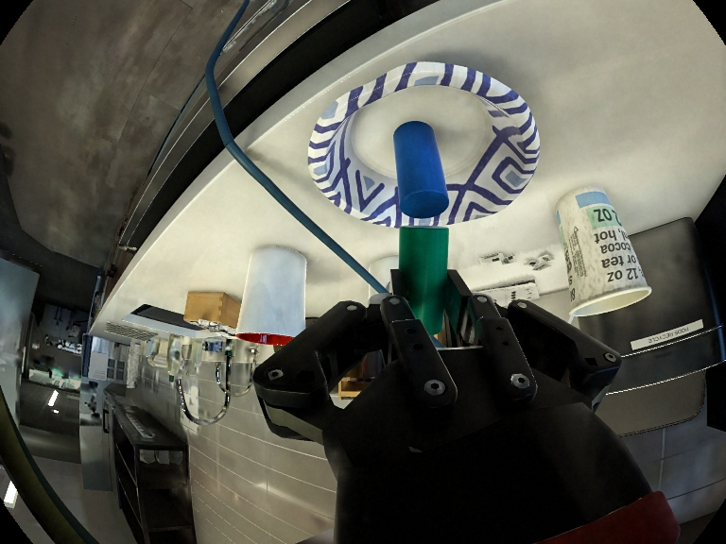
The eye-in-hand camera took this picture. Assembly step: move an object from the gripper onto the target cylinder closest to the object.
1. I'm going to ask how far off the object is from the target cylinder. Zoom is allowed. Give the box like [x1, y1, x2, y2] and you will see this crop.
[280, 140, 490, 350]
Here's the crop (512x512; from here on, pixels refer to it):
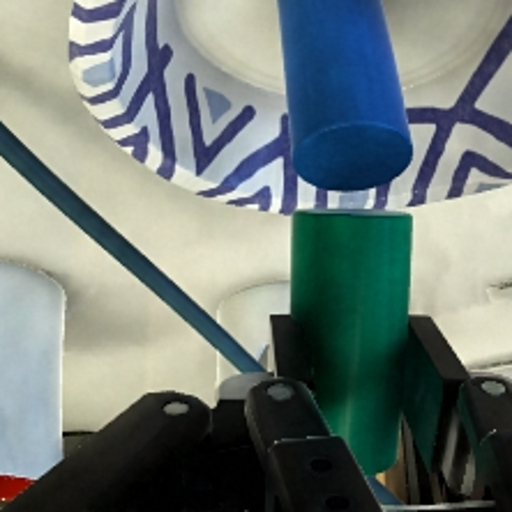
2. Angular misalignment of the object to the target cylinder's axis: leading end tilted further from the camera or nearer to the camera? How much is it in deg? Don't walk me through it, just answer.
33° nearer
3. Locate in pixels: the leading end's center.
(352, 211)
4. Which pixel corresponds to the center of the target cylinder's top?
(353, 161)
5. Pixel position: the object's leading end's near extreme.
(346, 214)
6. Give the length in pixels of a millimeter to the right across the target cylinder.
4.2
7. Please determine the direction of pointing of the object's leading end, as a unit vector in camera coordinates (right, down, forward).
[0.00, -0.98, -0.21]
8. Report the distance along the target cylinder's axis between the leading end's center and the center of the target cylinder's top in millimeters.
12.5 mm
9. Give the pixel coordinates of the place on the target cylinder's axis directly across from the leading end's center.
(358, 206)
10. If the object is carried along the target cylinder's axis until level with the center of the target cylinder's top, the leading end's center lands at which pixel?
(346, 166)
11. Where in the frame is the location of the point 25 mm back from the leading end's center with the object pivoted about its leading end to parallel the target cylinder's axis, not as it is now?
(362, 310)
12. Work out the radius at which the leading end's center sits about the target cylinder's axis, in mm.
2.4
